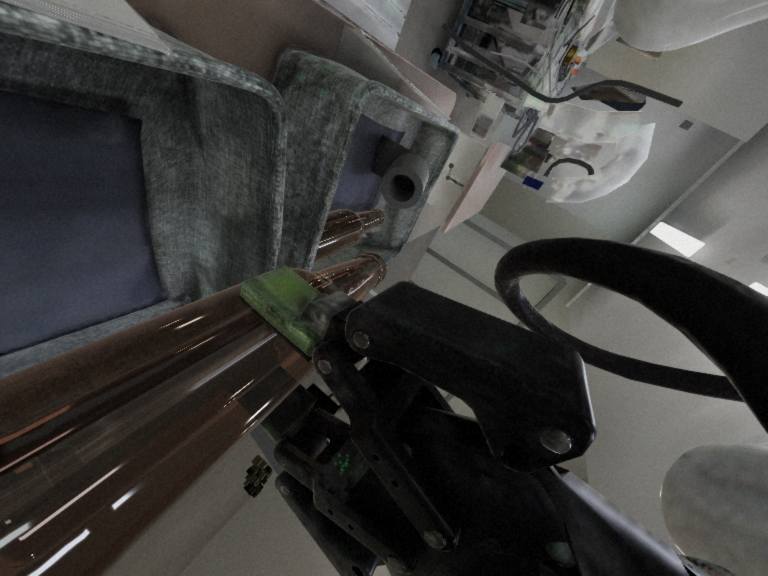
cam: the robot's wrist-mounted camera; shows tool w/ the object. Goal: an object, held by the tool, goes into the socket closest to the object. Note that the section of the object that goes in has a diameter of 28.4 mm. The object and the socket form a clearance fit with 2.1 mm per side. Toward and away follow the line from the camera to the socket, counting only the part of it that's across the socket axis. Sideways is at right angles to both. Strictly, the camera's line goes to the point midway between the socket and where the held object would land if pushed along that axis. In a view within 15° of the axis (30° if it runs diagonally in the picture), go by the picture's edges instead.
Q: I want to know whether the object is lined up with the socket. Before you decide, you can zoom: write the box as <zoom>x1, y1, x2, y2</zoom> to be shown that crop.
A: <zoom>270, 120, 500, 350</zoom>
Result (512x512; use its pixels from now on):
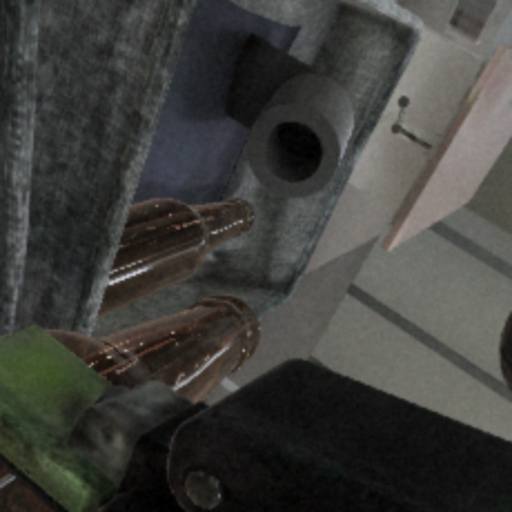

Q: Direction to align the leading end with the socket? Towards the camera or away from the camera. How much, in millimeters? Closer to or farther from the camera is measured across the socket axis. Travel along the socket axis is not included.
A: 0.6 mm towards

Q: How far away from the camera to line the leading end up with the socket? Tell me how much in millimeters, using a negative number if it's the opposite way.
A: -0.6

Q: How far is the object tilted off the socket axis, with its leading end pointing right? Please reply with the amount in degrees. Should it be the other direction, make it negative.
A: +15.8

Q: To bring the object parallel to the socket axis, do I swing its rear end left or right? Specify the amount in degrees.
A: 15.8° right

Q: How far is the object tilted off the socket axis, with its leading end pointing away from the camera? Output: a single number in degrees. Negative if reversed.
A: +11.1

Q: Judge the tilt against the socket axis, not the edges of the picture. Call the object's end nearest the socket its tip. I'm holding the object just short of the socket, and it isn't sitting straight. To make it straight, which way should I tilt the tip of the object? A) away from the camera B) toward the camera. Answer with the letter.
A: B

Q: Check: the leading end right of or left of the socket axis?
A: Right
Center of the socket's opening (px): (292, 152)
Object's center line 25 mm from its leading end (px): (195, 350)
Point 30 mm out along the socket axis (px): (280, 174)
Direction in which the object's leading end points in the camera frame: [0.40, -0.35, 0.85]

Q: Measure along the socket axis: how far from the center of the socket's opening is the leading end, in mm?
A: Hard to tell from this far: about 129 to 166 mm. A closer look would settle it.
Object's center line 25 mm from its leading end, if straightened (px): (207, 371)
